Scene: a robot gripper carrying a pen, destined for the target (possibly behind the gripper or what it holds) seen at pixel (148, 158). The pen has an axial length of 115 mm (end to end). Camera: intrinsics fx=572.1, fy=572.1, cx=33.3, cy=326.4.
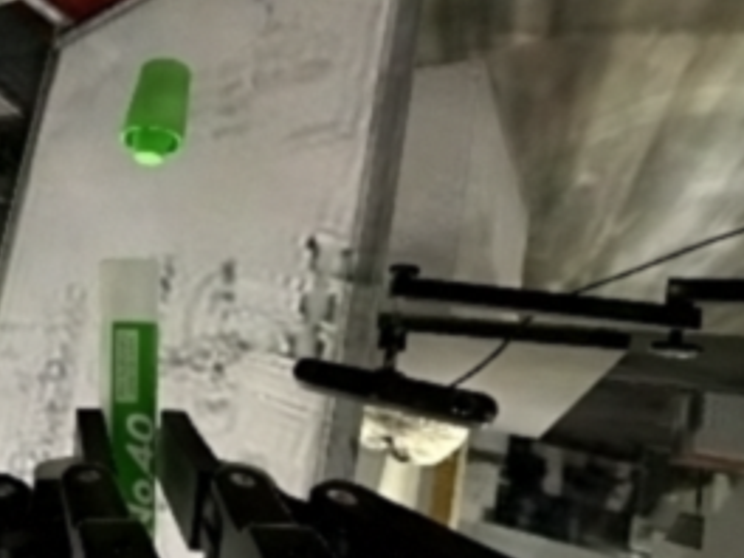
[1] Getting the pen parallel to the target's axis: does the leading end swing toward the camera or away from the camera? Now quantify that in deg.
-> away, 5 deg
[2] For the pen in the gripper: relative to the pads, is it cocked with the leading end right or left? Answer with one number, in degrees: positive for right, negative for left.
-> 0
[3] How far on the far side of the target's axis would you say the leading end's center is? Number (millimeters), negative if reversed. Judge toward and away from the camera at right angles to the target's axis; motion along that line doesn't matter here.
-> 2.4
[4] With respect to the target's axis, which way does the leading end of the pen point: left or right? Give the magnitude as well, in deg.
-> left, 11 deg
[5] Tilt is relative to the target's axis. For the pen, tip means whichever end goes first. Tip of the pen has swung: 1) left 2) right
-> 1
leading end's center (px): (129, 262)
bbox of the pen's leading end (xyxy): [98, 256, 160, 267]
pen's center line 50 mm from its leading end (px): (127, 431)
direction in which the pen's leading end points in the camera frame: [0.02, -1.00, 0.06]
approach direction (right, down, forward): [0.22, -0.97, 0.13]
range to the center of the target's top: 18.3 cm
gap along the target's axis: 31.9 mm
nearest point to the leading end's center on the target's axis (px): (127, 259)
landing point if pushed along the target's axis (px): (150, 162)
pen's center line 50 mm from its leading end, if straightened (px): (94, 428)
